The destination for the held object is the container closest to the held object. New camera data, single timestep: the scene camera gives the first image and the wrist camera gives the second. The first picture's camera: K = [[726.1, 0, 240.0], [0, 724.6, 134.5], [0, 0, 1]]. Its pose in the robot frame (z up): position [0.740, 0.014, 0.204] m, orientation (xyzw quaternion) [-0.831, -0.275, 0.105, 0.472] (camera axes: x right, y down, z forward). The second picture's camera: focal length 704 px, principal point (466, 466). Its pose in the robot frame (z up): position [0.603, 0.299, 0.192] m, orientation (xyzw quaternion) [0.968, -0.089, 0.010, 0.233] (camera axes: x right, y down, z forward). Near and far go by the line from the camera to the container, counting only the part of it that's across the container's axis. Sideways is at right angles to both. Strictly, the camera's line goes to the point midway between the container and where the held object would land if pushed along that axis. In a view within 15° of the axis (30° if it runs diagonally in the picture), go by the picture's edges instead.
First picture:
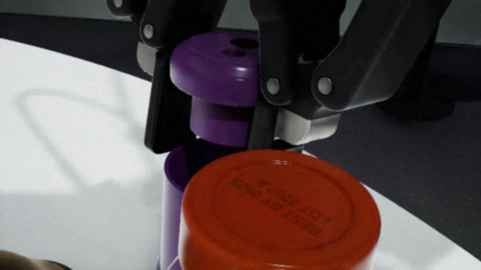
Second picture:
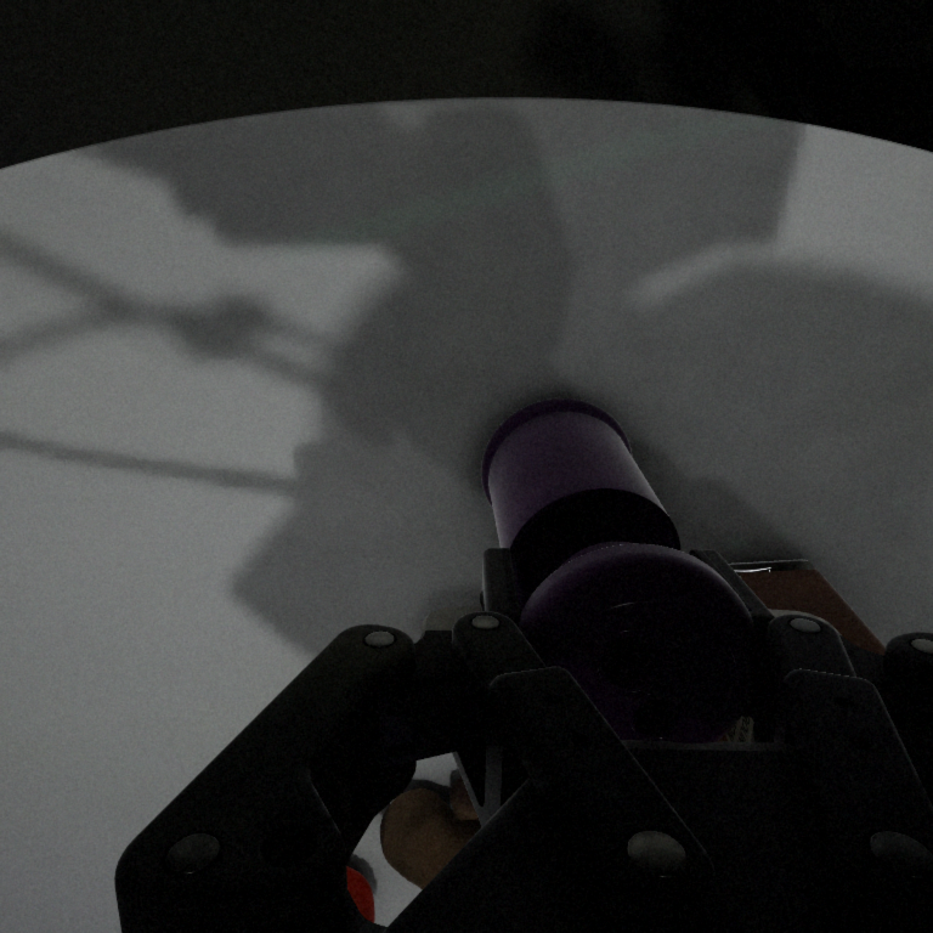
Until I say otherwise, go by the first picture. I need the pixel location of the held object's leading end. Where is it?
(231, 128)
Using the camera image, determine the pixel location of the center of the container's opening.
(223, 167)
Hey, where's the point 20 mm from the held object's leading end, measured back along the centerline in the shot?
(237, 75)
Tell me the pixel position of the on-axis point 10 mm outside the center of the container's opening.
(225, 144)
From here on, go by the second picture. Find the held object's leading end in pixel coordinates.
(612, 601)
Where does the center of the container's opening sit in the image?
(593, 566)
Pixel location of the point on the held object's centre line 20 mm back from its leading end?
(631, 654)
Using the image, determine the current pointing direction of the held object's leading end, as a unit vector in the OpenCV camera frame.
[0.02, -0.34, 0.94]
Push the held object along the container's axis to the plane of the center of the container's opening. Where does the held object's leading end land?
(596, 559)
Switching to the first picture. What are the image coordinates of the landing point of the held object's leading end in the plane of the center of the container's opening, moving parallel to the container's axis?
(227, 166)
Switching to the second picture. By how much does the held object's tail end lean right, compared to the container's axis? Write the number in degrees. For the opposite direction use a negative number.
-1.4
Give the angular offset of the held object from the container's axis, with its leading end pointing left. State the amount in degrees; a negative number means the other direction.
-1.4
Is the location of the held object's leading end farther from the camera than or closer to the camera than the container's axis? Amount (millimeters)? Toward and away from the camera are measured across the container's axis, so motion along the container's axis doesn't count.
2 mm closer
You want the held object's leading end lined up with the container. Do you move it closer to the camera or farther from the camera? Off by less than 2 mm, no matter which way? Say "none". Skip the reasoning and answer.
none
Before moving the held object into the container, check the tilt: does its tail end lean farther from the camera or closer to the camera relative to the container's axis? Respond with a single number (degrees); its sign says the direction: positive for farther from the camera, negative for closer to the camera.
-8.3
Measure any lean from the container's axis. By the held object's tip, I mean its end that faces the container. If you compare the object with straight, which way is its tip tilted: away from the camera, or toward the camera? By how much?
Away from the camera, 8.3 degrees
